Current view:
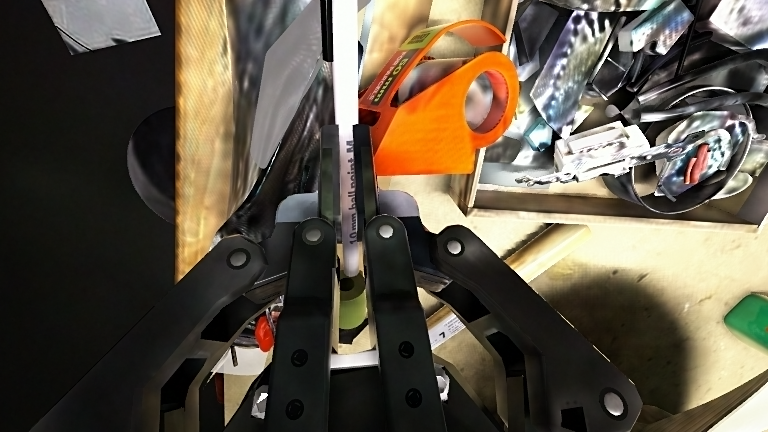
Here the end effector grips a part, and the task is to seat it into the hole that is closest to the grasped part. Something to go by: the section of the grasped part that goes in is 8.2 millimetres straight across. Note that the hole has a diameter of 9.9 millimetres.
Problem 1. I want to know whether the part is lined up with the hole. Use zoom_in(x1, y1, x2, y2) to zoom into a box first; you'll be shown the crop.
zoom_in(320, 230, 420, 330)
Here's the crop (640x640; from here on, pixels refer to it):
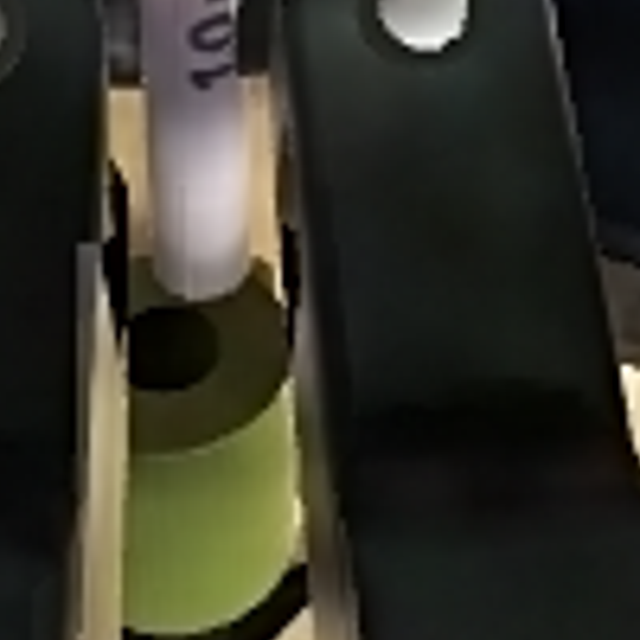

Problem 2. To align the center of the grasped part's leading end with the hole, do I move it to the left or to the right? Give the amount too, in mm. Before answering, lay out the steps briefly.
Leading end at (202, 264), hole at (166, 348)
Gap along the axis ≈ 14.2 mm
Pushed straight in, it lands at (207, 375)
Its miss has a component of 39.6 px to the right
Scale that way ≈ 11.46 px/mm
Offset = 39.6 / 11.46 = 3.5 mm
Answer: Left, 3.5 mm

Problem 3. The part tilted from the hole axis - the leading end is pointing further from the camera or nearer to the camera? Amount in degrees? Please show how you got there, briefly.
If it were straight, the part would be seen about 43° from end-on
It's seen about 40° from end-on
Its tail end leans 43 - 40 = 3° nearer to the camera, so its leading end points further from the camera
Answer: Further, 3 degrees

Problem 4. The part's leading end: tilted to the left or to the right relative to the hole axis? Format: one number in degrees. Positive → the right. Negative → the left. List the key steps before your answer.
Leading end at (202, 264)
20 mm back along its center line: (196, 91)
If it were straight, that would be at (192, 84)
The difference has a component of 3.3 px to the right
At about 13.17 px/mm, that's 3.3 / 13.17 = 0.3 mm
Its tail end leans asin(0.3 / 20) = 1° that way, so its leading end points to the left
Answer: -1

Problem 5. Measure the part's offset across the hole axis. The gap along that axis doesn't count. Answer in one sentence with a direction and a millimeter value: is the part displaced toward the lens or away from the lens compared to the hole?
It is displaced 3.5 mm toward the lens.

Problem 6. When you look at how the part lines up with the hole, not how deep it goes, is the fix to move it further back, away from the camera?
Yes

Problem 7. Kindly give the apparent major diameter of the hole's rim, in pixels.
112 px

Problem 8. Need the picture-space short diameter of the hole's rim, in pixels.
86 px

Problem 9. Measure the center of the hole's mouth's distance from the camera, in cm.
17.3 cm

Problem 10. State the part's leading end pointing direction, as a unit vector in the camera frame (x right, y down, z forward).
[-0.05, 0.78, 0.63]

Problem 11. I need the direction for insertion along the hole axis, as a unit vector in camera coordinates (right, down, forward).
[-0.03, 0.80, 0.60]
